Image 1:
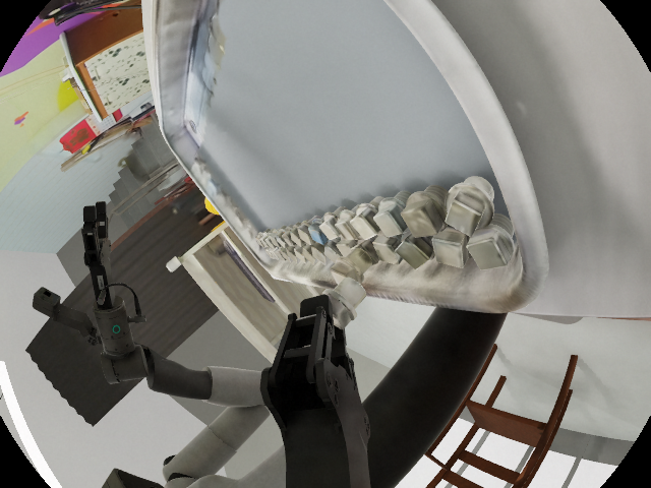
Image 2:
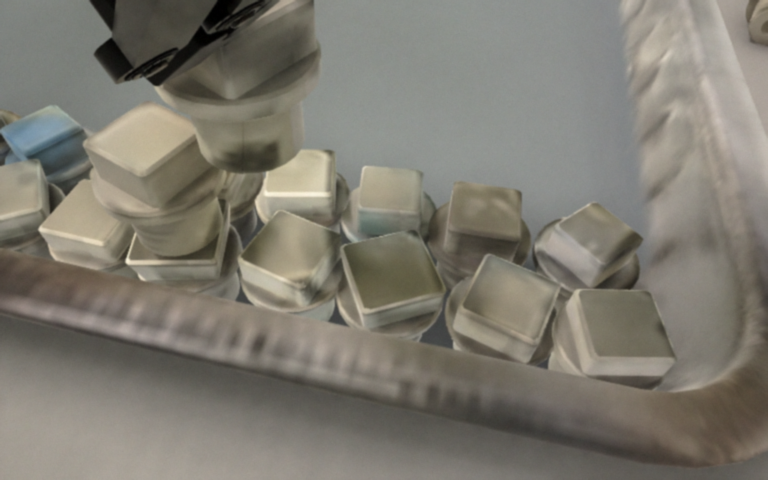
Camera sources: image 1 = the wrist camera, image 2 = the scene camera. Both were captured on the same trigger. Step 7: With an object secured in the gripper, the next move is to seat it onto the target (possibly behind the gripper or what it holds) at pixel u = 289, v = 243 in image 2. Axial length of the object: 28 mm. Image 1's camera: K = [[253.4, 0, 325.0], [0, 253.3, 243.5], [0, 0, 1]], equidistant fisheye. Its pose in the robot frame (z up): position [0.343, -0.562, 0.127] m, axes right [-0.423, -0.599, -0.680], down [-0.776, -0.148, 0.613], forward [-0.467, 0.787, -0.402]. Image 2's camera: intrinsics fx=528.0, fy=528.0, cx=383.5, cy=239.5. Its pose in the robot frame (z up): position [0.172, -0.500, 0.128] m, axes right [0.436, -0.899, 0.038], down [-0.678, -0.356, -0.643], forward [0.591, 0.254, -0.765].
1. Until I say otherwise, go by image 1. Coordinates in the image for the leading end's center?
(355, 286)
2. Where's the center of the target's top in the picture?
(384, 254)
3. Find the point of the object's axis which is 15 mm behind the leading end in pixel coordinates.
(341, 302)
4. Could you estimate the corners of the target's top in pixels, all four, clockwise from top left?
(371, 242), (391, 246), (398, 266), (379, 261)
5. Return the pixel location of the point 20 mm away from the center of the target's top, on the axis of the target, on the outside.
(367, 273)
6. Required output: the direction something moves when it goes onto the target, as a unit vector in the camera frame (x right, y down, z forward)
[0.68, -0.61, 0.40]
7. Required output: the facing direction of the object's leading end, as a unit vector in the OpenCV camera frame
[0.66, -0.63, 0.41]
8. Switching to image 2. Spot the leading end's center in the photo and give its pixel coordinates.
(253, 141)
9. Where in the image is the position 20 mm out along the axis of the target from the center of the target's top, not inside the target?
(280, 182)
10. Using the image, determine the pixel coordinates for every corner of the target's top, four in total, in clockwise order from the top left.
(278, 205), (342, 231), (302, 286), (234, 256)
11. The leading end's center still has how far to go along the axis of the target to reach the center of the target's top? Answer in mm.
31.9 mm
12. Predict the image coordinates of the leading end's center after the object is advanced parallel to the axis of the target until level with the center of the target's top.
(273, 247)
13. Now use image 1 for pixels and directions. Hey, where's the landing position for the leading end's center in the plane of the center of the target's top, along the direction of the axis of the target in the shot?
(383, 256)
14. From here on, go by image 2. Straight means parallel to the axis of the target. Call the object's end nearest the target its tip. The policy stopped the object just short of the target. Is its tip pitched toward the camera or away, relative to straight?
Its tip is pitched away from the camera.
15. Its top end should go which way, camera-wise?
Away from the camera.
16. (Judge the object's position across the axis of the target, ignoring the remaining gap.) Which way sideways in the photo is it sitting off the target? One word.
left
